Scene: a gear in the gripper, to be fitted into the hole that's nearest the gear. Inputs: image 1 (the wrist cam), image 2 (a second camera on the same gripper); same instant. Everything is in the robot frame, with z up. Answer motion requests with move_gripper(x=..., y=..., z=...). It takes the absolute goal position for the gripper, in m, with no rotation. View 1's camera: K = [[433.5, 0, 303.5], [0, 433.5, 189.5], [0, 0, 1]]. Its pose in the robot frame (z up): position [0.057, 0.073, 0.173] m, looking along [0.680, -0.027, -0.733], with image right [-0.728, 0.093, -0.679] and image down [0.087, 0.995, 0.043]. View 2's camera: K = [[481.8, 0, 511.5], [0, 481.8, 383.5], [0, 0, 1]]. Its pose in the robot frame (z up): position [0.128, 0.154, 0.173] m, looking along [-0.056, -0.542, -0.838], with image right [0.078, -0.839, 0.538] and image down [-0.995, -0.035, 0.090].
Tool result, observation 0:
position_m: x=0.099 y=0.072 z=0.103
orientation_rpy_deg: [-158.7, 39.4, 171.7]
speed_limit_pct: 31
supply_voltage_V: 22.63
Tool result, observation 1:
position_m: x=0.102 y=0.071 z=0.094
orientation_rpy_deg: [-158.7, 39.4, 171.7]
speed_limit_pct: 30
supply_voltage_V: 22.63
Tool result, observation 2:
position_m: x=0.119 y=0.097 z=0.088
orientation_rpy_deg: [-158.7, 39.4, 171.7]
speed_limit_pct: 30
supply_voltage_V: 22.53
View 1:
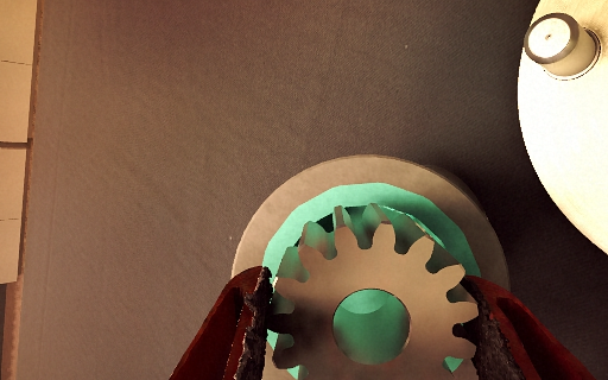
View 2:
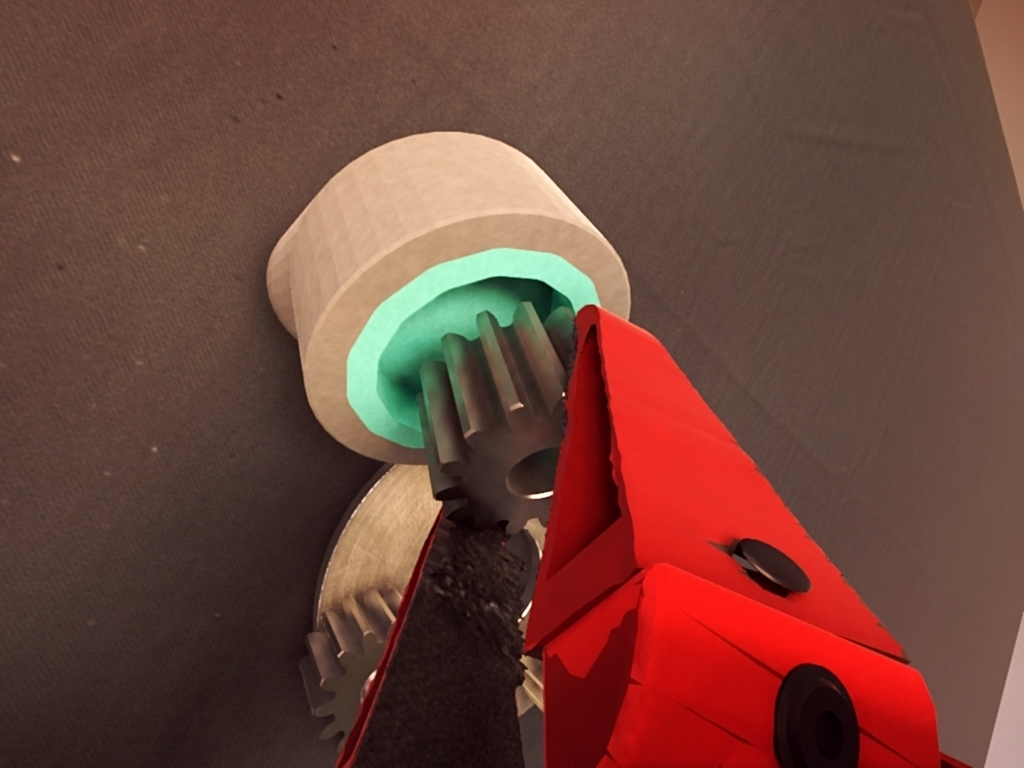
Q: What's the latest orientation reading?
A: [-158.7, 39.4, 171.7]
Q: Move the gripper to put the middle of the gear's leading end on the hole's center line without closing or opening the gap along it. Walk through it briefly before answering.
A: Now at x=0.119 y=0.097 z=0.088
Move by x=-0.001 y=0.004 z=-0.001
x: 0.119 - 0.001 = 0.118
y: 0.097 + 0.004 = 0.101
z: 0.088 - 0.001 = 0.087
So: move_gripper(x=0.118, y=0.101, z=0.087)
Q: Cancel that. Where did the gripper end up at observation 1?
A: x=0.102 y=0.071 z=0.094
